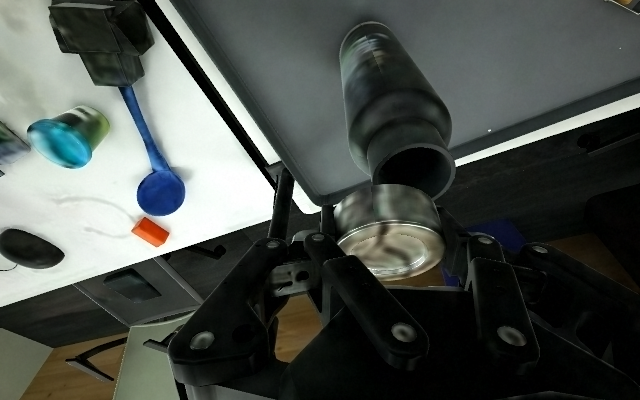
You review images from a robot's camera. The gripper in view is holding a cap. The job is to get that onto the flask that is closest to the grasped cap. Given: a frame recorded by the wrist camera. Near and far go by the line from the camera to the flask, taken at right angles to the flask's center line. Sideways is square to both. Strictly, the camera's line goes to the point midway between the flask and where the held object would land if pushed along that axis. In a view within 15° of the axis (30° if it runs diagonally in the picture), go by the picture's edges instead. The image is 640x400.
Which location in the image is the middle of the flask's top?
(413, 178)
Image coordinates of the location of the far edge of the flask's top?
(419, 206)
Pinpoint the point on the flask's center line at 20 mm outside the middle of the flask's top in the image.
(421, 201)
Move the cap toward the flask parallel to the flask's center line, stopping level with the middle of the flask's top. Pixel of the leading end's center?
(376, 190)
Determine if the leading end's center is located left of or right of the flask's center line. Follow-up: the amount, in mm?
Left, 22 mm
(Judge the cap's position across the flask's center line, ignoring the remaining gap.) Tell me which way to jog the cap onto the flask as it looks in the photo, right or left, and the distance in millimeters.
Right, 22 millimeters
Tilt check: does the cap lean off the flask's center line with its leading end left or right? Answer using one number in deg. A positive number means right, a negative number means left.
+3
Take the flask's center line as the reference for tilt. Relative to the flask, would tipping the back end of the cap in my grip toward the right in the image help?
Yes
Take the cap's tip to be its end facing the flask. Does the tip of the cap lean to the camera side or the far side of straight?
It leans to the camera side, by 6°.
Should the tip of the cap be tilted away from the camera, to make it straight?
Yes
